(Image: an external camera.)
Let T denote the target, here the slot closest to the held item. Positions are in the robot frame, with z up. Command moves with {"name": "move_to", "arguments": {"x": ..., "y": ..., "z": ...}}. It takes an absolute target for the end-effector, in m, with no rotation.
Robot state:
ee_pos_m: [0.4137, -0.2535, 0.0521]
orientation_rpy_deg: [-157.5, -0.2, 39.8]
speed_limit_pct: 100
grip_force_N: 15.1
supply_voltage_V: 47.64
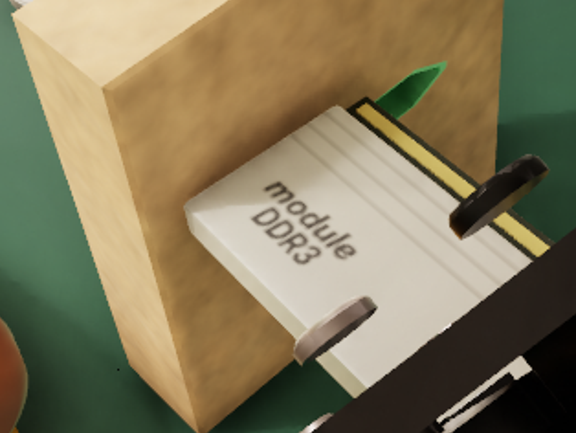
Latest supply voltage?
47.64 V
